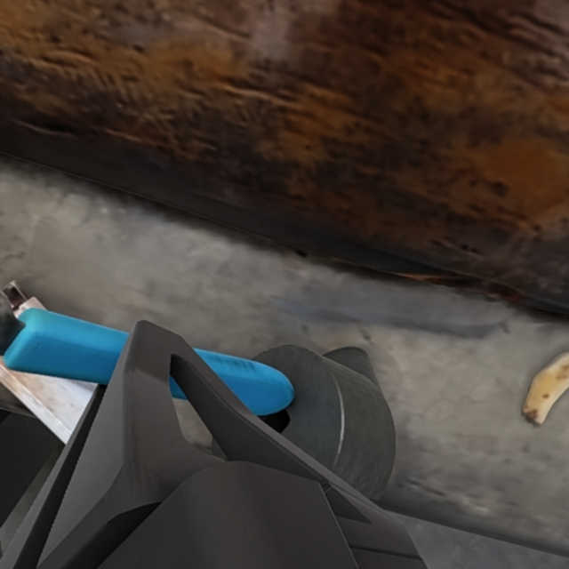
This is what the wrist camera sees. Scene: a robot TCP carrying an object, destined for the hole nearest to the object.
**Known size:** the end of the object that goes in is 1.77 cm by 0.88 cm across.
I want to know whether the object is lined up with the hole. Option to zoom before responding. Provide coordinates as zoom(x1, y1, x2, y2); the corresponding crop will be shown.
zoom(180, 320, 350, 490)
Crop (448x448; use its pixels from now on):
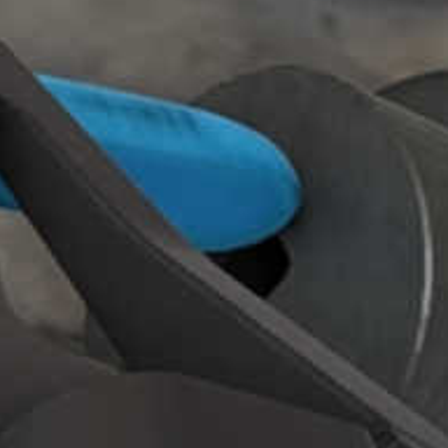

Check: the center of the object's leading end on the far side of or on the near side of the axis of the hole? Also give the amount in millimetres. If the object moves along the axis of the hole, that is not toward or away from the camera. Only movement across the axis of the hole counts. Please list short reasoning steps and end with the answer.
Leading end at [276, 201], hole at [238, 286]
Gap along the axis ≈ 1.2 mm
Pushed straight in, it lands at [282, 203]
Its miss has a component of 17.6 px to the near side
Scale that way ≈ 5.26 px/mm
Offset = 17.6 / 5.26 = 3.3 mm
Answer: 3.3 mm to the near side

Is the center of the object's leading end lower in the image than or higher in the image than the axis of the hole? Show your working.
Leading end at [276, 201], hole at [238, 286]
Gap along the axis ≈ 1.2 mm
Pushed straight in, it lands at [282, 203]
Its miss has a component of 92.6 px toward the top of the picture
Scale that way ≈ 7.45 px/mm
Offset = 92.6 / 7.45 = 12.4 mm
Answer: Higher

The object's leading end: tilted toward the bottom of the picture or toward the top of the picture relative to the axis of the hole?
Up

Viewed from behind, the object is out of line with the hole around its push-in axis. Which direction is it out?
Clockwise

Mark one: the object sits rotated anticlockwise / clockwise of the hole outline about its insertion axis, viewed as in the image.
clockwise

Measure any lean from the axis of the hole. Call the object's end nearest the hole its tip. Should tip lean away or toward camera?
toward

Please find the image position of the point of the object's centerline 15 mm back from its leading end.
[209, 186]

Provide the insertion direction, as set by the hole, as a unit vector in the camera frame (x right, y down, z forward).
[0.65, 0.37, 0.66]

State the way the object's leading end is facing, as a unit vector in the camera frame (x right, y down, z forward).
[0.58, 0.29, 0.76]

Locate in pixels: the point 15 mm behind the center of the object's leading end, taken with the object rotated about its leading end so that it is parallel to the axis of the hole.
[202, 174]
